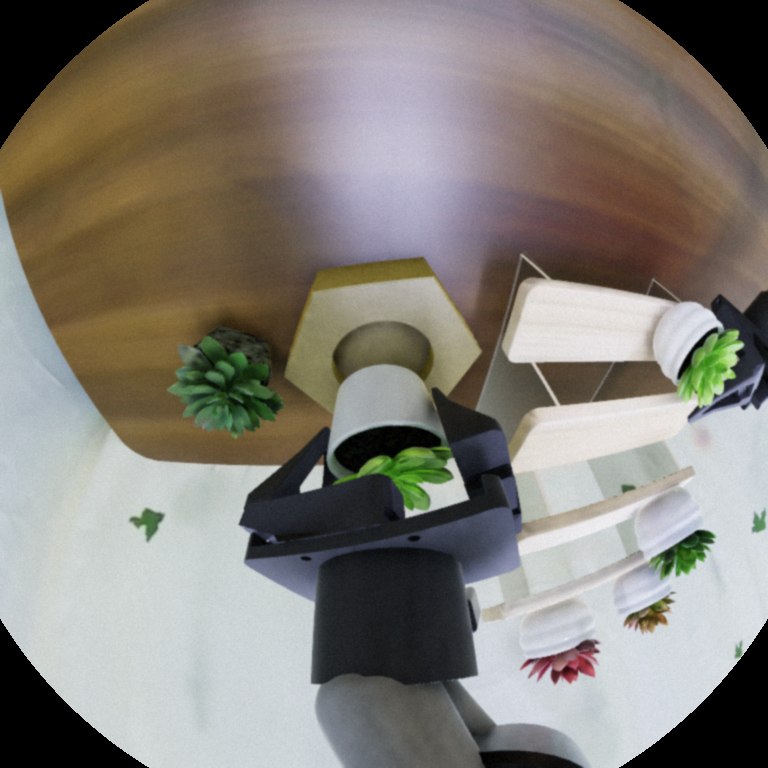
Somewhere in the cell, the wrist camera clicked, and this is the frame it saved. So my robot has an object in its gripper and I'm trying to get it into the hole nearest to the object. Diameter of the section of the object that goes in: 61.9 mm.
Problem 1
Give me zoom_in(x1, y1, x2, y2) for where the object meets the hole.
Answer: zoom_in(270, 250, 510, 490)
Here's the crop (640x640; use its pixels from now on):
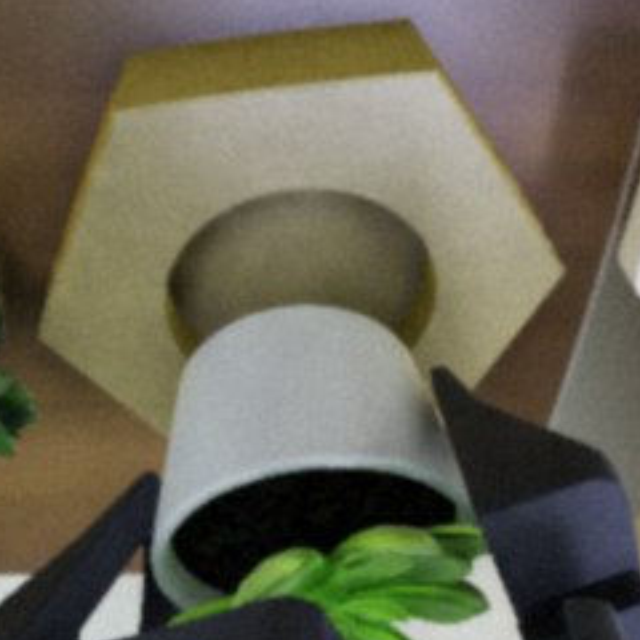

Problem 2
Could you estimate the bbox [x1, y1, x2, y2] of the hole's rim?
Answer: [165, 188, 437, 398]

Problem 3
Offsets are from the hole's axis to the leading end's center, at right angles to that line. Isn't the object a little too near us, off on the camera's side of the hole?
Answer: No

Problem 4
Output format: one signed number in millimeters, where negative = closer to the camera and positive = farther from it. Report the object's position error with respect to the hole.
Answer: 19

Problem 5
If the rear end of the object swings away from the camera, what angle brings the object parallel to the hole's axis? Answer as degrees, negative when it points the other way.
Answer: 0.4

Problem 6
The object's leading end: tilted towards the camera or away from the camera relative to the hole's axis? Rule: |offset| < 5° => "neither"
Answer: neither

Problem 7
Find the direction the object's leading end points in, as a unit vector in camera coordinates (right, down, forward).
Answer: [-0.09, -0.69, 0.72]

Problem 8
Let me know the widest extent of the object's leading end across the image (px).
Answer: 234 px

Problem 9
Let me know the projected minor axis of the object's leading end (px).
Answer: 163 px

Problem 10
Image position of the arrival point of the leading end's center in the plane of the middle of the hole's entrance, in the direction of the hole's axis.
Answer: [294, 362]

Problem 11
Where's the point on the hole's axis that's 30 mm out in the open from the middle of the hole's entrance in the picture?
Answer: [314, 393]

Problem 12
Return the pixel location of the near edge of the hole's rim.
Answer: [288, 189]

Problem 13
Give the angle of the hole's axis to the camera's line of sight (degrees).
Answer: 40.6°

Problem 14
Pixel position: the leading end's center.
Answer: [297, 391]

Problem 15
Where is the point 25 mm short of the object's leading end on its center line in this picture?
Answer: [307, 469]

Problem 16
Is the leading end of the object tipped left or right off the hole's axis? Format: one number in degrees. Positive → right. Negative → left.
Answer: 0.0

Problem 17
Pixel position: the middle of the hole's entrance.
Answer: [302, 304]
